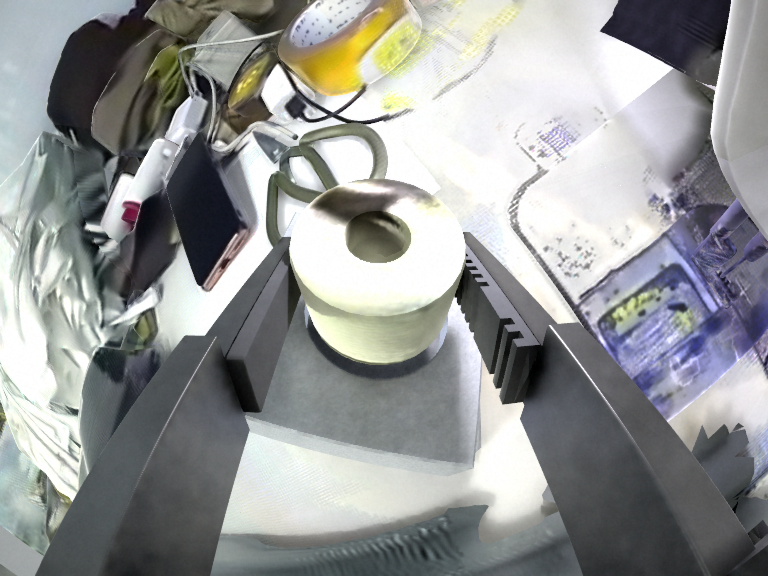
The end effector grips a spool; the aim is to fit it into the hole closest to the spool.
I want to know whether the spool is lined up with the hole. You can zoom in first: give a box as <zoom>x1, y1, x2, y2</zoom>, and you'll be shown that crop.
<zoom>170, 150, 460, 440</zoom>
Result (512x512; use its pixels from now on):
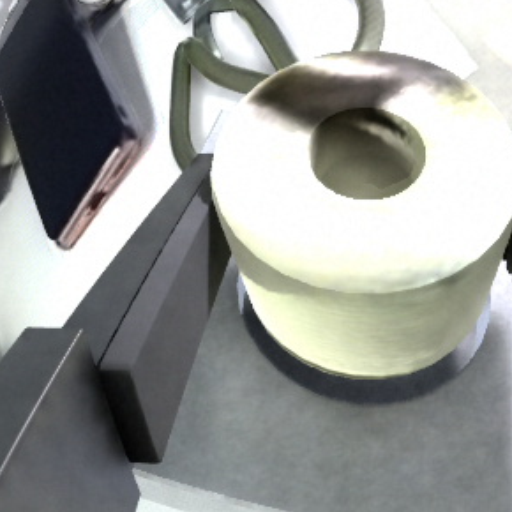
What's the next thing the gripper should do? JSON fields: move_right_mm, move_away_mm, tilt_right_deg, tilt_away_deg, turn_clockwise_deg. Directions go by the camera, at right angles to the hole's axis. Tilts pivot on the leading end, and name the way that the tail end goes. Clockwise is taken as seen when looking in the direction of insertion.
{"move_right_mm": 0.1, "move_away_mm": -0.2, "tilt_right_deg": 5, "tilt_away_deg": 4, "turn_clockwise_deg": 0}
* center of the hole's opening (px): (366, 282)
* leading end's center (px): (368, 264)
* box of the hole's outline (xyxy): [237, 183, 491, 403]
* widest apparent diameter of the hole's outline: 255 px
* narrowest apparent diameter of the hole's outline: 218 px
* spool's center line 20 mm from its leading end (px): (367, 195)
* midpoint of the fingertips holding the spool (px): (364, 185)
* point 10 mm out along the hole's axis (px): (371, 250)
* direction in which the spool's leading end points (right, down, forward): [-0.01, 0.53, 0.85]
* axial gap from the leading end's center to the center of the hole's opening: 5.5 mm
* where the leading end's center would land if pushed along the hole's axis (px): (365, 281)
